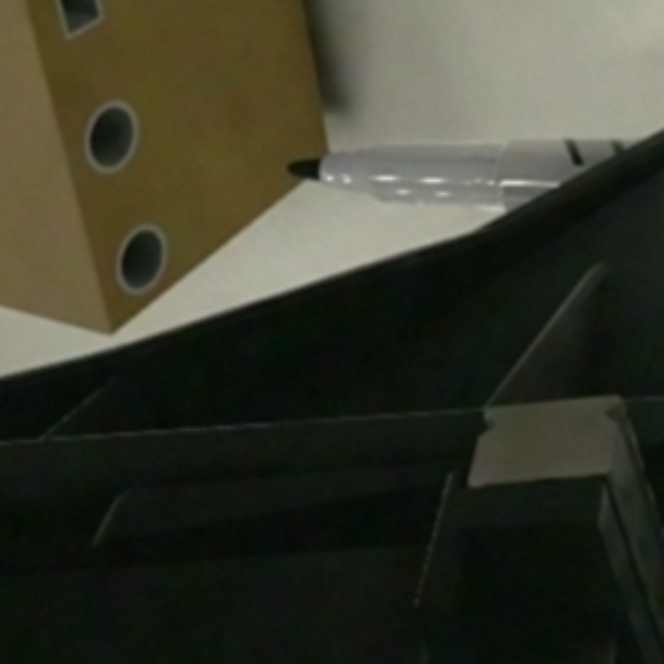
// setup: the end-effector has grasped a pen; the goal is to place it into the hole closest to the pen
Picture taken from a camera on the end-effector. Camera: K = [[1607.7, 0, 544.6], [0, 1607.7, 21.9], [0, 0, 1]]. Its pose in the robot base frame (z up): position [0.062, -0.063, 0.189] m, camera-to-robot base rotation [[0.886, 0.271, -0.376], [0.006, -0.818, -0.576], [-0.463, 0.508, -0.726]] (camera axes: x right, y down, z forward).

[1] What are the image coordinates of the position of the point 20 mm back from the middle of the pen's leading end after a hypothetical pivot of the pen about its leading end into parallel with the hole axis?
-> (406, 191)

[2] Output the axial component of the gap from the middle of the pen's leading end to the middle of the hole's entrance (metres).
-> 0.0348

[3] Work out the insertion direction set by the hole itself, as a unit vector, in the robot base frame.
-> [-0.98, -0.19, 0.00]

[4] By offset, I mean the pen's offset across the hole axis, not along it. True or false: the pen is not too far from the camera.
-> True

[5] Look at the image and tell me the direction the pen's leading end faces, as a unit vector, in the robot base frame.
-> [-0.95, -0.29, 0.08]

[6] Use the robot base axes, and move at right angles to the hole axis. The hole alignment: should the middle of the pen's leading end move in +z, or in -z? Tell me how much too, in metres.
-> 0.0015 m -z

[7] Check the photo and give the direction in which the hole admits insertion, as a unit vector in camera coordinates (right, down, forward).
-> [-0.87, -0.11, 0.48]

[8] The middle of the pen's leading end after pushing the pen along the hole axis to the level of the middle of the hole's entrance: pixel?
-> (102, 133)

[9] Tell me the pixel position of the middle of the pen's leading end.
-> (287, 168)

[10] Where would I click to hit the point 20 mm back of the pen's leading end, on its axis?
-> (409, 172)

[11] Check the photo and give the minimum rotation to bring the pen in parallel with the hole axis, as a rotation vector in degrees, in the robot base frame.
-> [1, -4, -6]

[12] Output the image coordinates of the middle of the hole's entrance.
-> (111, 136)

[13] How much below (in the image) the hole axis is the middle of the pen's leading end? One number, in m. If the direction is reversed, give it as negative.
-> -0.0002
